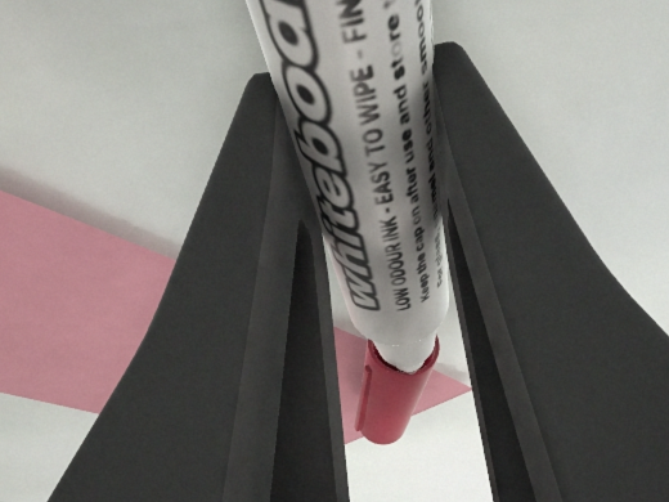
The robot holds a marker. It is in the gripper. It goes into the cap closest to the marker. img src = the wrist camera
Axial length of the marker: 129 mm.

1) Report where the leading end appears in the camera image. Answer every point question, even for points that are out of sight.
[411, 372]
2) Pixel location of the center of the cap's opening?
[404, 342]
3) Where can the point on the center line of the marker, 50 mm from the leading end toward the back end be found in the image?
[378, 194]
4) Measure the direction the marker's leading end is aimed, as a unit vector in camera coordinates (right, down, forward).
[0.13, 0.53, 0.83]
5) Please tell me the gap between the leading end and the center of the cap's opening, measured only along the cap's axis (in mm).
4.5 mm
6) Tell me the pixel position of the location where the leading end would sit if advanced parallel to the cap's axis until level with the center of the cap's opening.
[408, 382]
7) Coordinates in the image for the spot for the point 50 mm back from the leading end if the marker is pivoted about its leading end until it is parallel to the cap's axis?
[472, 193]
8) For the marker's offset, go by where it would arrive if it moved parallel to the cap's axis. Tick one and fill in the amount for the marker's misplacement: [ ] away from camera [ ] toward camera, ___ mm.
Toward camera, 8.8 mm
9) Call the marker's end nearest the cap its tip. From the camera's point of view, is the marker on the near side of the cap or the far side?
The near side.
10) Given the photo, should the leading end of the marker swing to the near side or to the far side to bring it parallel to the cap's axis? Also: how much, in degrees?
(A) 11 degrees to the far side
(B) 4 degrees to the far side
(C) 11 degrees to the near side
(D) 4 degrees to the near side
D
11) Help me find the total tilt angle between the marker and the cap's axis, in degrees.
14 degrees
